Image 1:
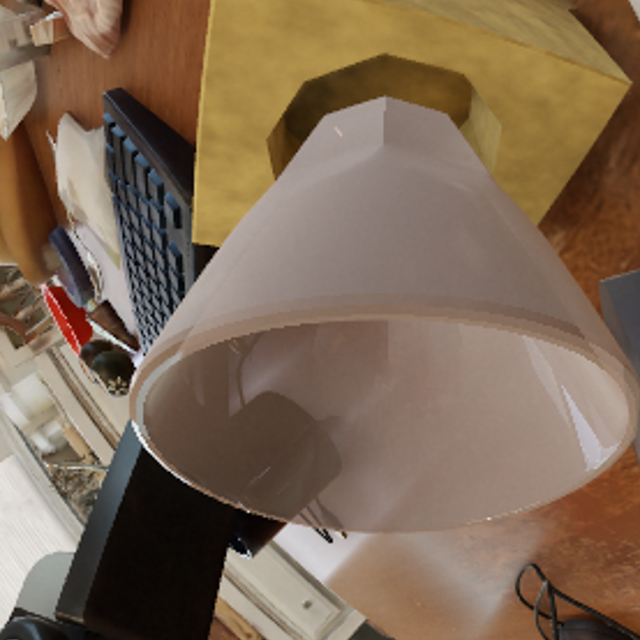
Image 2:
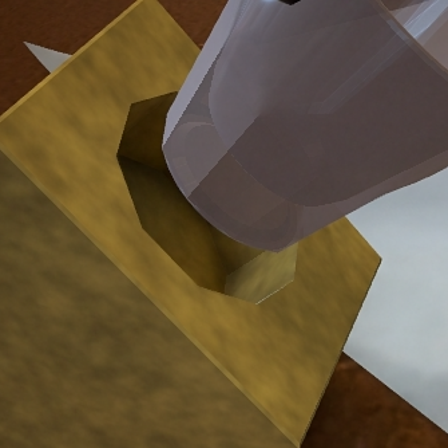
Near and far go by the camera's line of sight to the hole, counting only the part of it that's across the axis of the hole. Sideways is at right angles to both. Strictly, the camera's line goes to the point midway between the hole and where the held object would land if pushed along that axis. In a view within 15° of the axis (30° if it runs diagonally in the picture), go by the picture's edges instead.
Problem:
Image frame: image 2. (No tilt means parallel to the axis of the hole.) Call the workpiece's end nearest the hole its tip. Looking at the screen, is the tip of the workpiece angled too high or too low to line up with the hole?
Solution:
Too low
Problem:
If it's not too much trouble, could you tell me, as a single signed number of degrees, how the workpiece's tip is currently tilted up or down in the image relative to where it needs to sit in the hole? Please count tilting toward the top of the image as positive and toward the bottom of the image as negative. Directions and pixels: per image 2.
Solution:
-8°
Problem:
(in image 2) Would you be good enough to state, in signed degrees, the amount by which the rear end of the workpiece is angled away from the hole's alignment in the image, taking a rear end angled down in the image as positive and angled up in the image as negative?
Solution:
-8°
